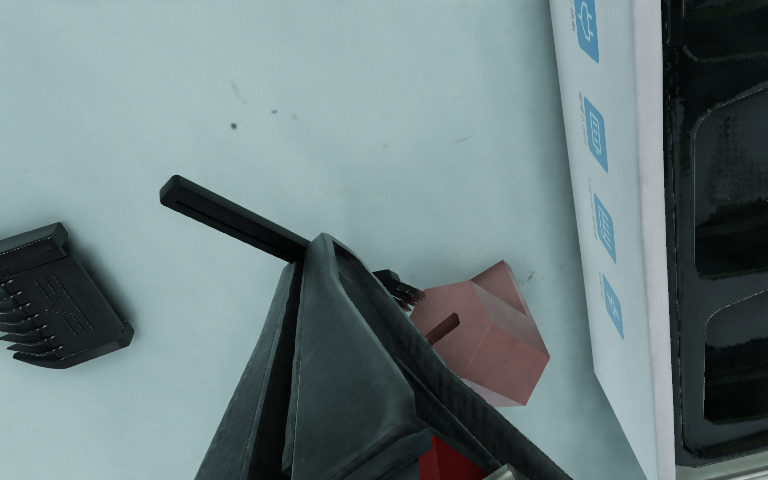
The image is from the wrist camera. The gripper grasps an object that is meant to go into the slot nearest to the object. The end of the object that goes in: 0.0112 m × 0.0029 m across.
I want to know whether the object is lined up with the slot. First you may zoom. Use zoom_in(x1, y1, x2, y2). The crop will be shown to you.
zoom_in(390, 260, 490, 360)
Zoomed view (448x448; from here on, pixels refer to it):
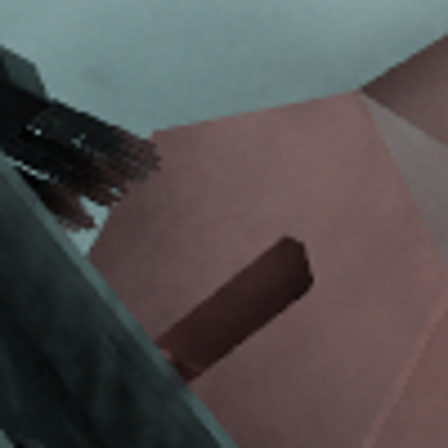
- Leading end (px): (102, 205)
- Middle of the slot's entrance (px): (231, 314)
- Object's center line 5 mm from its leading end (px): (52, 182)
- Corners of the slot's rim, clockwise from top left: (145, 346), (294, 227), (320, 282), (167, 401)
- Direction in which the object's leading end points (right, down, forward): [0.65, 0.37, 0.67]
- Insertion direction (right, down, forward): [0.65, 0.40, 0.64]
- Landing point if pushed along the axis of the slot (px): (157, 235)

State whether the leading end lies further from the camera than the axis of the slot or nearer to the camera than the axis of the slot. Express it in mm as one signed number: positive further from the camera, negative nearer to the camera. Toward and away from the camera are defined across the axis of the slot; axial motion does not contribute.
8.7

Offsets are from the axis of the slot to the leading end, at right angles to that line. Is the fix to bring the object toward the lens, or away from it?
Toward the lens, 8.7 mm.

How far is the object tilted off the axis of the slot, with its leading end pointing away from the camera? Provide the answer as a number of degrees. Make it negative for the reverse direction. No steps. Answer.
1.9

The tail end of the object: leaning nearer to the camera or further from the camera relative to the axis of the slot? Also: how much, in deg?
Nearer, 1.9°

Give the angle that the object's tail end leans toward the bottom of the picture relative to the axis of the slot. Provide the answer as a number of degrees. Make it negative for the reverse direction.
1.6

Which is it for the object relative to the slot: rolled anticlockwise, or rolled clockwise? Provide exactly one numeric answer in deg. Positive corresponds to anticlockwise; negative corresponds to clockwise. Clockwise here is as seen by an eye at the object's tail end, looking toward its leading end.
-1.5
